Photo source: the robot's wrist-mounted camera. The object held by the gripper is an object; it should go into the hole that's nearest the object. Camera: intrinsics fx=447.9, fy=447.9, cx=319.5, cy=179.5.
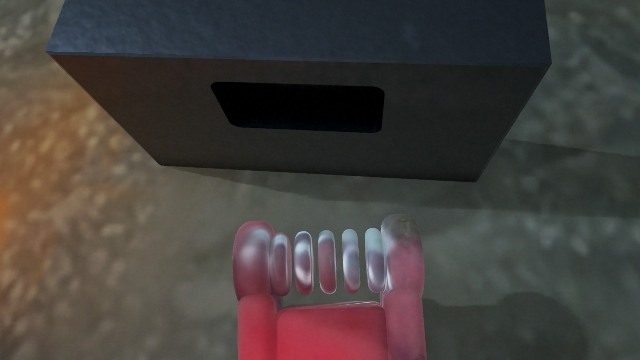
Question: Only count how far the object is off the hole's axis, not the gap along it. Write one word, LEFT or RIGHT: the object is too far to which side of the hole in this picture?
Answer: RIGHT
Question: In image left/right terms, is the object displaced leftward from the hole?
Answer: No
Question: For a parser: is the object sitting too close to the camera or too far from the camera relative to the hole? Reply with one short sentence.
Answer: It is too close to the camera.
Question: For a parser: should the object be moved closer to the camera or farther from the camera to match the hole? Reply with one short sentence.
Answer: It should be moved farther from the camera.
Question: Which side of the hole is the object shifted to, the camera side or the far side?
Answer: The camera side, 3.5 mm.
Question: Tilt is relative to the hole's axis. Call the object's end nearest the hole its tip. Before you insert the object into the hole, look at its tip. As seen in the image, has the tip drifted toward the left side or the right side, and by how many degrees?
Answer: The left side, 8.3 degrees
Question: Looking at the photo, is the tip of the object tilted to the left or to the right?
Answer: To the left.
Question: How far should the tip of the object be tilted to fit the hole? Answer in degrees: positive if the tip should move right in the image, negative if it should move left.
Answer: +8.3°
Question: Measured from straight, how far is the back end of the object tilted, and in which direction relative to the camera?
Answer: 11.0°, away from the camera
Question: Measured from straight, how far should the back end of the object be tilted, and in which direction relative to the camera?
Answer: 11.0°, toward the camera
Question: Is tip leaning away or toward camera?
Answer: toward
